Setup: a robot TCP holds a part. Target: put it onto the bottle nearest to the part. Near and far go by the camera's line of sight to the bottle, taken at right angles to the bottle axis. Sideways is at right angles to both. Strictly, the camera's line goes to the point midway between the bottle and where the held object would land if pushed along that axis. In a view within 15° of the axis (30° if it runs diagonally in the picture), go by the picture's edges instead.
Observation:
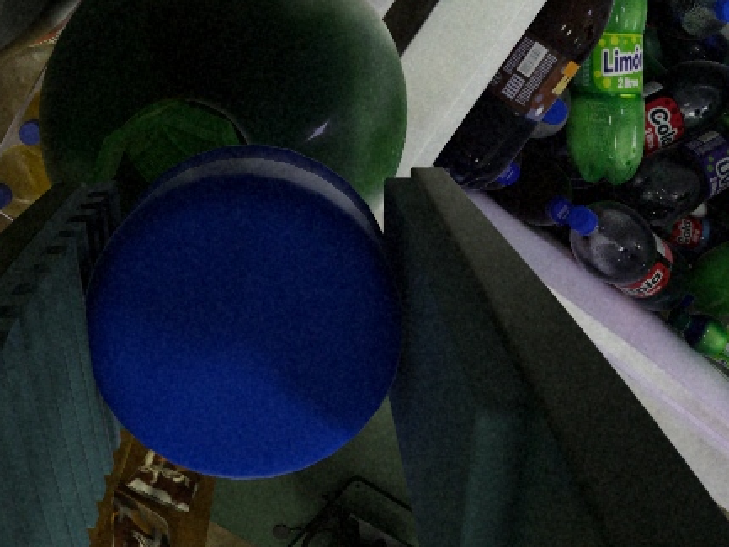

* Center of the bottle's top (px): (164, 194)
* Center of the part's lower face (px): (249, 286)
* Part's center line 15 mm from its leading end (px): (242, 329)
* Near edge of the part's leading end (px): (313, 158)
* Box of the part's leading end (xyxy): [111, 145, 391, 415]
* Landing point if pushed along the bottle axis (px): (265, 209)
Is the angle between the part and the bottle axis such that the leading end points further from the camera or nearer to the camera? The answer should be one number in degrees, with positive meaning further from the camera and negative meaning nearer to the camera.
5
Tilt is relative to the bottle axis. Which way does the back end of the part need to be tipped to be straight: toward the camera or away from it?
The back end needs to be tipped away from the camera.
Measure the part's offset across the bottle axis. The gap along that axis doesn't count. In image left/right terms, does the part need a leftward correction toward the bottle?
Yes
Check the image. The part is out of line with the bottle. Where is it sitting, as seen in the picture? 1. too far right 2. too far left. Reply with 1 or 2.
1
